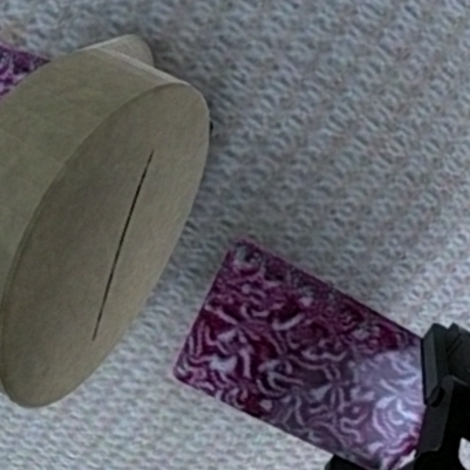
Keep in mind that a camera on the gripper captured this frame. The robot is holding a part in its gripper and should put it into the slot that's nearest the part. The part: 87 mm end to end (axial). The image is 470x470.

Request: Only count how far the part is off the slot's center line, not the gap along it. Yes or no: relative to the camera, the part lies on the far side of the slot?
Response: Yes
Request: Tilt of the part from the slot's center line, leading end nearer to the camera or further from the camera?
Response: nearer
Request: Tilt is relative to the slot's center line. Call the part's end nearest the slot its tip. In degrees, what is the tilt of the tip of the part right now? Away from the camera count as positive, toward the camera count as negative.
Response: -6.3°
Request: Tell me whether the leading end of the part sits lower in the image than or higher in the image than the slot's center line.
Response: lower
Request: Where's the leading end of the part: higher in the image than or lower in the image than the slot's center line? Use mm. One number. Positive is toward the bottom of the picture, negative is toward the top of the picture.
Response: 2.7
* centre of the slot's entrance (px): (118, 253)
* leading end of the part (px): (199, 310)
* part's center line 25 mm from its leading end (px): (269, 347)
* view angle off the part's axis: 85.5 degrees
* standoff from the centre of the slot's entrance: 20.2 mm
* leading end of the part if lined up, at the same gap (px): (182, 289)
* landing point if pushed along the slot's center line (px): (146, 280)
